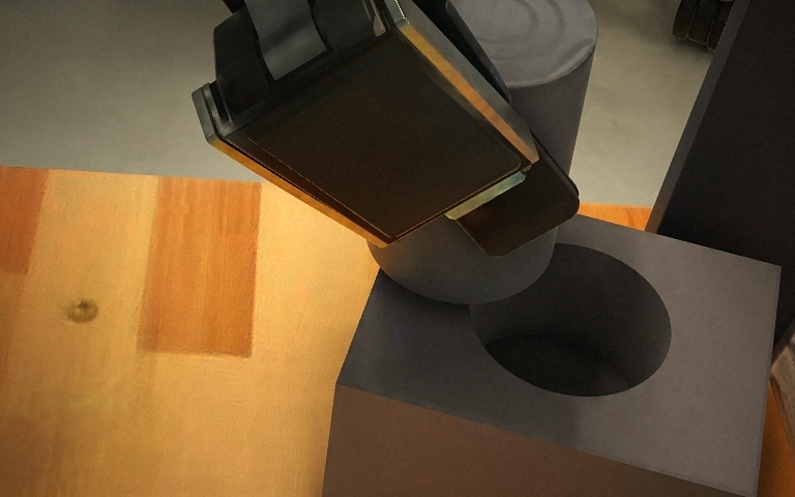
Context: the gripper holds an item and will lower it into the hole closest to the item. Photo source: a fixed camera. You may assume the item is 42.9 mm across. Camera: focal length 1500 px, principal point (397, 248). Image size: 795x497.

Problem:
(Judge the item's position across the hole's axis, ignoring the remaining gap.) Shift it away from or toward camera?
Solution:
Toward
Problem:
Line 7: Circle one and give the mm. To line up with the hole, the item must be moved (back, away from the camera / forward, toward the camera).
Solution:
Forward, toward the camera, 13.4 mm
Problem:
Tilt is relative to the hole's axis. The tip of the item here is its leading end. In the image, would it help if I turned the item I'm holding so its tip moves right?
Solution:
No
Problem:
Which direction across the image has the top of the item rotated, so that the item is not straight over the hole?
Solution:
Left
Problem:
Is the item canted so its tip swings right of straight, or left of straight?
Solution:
Right
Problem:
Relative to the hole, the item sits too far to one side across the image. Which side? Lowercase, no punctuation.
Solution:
left
